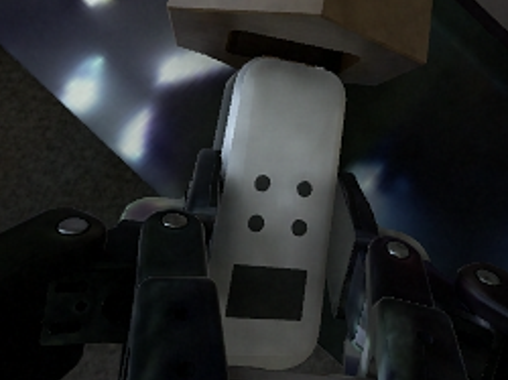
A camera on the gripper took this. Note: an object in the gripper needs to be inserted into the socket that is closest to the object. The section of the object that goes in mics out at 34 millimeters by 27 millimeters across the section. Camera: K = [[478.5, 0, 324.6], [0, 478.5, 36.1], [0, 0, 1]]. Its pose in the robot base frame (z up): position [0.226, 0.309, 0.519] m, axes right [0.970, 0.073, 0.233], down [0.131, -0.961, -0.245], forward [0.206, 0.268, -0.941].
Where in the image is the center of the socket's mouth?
[290, 54]

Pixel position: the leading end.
[287, 68]

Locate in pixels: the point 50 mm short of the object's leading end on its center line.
[261, 236]

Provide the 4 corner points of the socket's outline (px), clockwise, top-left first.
[229, 27], [366, 56], [337, 75], [224, 52]

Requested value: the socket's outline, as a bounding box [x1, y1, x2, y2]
[224, 27, 366, 75]

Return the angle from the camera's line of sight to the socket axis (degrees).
76 degrees

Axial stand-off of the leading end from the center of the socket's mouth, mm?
2 mm

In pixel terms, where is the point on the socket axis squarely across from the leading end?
[288, 60]

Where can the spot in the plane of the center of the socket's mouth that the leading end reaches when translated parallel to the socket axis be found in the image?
[289, 62]

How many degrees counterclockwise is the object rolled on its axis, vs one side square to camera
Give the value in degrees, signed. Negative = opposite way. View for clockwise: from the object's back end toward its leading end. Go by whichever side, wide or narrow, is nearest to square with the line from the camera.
-16

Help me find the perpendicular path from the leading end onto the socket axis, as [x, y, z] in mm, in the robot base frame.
[-1.5, 0.1, 10.7]

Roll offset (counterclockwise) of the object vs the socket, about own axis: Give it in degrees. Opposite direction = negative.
-8

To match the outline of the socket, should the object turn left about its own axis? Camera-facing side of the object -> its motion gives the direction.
yes

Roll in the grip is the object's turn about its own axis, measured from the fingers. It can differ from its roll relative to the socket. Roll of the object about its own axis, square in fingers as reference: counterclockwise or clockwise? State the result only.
clockwise

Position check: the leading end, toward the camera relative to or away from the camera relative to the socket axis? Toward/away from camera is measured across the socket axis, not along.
away

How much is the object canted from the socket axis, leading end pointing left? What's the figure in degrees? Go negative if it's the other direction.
+1

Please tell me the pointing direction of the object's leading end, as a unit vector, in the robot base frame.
[0.06, 1.00, -0.03]

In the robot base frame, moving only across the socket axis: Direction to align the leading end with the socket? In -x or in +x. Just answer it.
-x

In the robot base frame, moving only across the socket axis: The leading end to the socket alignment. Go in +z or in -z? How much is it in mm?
Can't tell exactly from this view: probably between 7 mm +z and 17 mm +z. I'd look again from closer, or from another side.

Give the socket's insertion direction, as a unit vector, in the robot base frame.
[0.08, 1.00, 0.00]

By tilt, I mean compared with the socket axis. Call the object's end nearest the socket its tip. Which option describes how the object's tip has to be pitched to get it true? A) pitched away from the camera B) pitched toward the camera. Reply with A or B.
B

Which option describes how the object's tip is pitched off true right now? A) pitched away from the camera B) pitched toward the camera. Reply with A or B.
A
